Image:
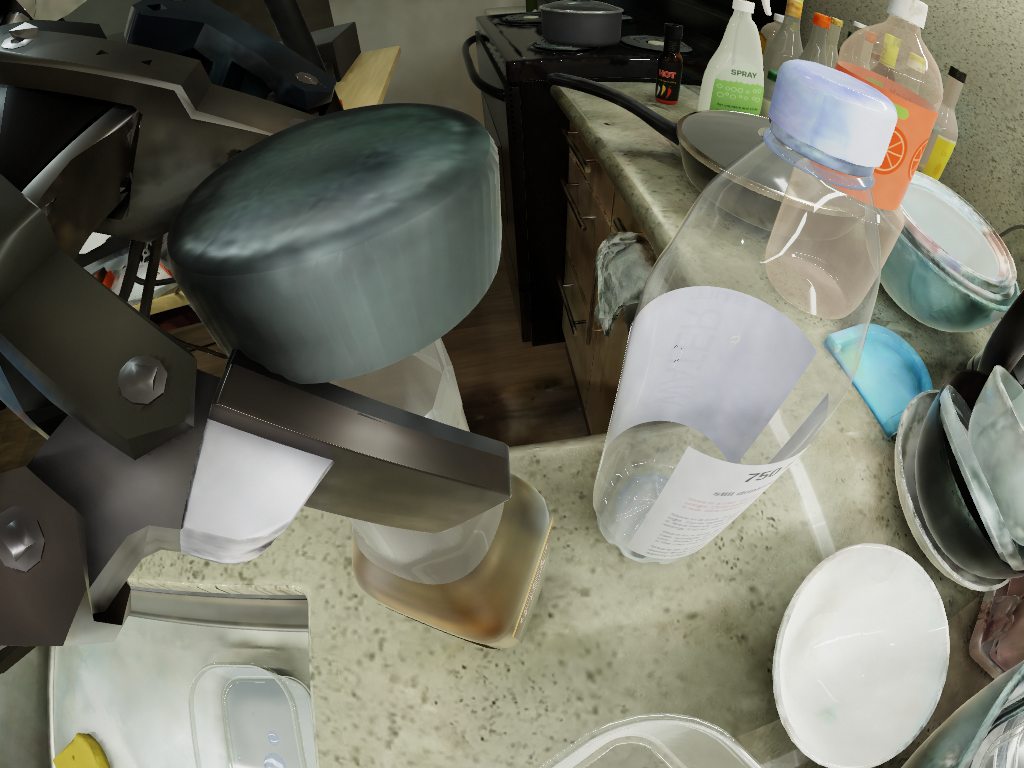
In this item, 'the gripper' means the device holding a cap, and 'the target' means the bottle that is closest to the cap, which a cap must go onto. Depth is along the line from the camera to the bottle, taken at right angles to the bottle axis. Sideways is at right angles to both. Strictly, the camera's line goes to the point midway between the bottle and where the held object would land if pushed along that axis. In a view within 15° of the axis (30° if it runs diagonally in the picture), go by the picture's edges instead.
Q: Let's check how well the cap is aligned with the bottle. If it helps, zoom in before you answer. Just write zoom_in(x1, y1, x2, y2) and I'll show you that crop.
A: zoom_in(40, 40, 600, 600)
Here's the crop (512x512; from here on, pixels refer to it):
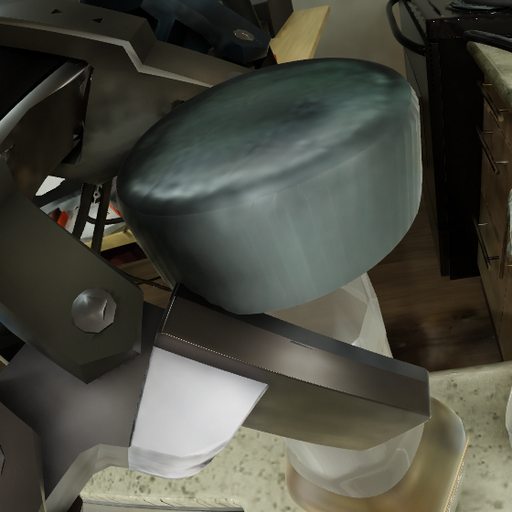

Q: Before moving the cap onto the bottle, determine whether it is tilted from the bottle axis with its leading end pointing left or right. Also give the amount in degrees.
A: left, 1°

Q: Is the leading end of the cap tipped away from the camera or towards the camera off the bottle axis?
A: away
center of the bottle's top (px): (286, 311)
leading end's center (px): (282, 203)
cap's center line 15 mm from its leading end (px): (253, 114)
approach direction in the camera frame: [0.06, 0.59, 0.81]
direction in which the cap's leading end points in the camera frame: [0.02, 0.58, 0.82]
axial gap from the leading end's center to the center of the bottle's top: 24.8 mm
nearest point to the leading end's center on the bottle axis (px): (237, 213)
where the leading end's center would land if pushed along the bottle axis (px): (323, 305)
